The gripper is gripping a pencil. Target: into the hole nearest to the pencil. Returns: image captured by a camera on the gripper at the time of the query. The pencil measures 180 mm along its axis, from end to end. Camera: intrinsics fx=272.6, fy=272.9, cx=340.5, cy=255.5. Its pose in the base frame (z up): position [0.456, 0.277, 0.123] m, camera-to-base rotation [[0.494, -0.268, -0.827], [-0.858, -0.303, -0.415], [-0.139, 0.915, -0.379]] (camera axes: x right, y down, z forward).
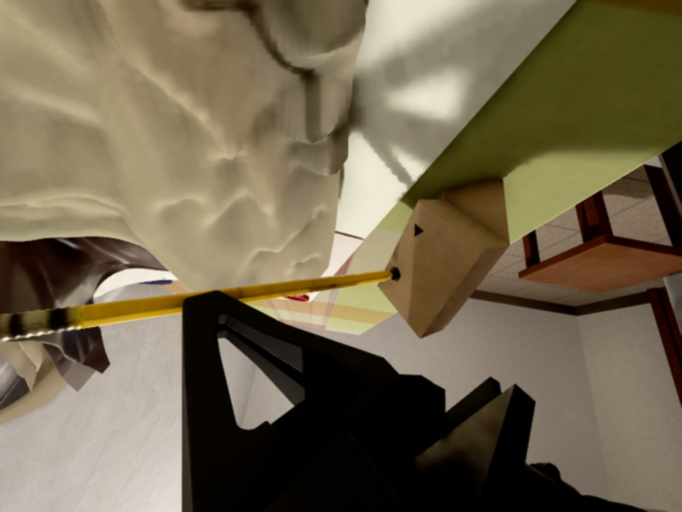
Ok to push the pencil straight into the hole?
No. Tilt the pencil's back end 8 deg farther from the camera, pivoting on its leading end. Move the pencil 2.0 mm closer to the camera. Then push it straight in.

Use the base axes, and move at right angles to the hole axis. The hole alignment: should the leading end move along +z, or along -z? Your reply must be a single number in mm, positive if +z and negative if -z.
0.3

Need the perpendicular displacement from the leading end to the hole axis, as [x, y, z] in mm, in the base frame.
[2.0, -0.1, 0.3]

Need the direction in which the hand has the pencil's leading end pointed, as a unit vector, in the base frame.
[-0.15, -0.91, -0.39]

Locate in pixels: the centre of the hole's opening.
[395, 273]

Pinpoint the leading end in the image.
[391, 274]

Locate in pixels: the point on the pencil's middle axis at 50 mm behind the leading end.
[337, 281]

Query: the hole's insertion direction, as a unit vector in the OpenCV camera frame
[0.84, -0.10, 0.53]

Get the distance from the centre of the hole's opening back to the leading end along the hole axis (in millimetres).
1.9 mm

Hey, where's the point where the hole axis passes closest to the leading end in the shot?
[393, 274]

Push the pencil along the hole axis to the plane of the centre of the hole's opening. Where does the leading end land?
[393, 274]

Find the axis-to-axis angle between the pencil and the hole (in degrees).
9 deg
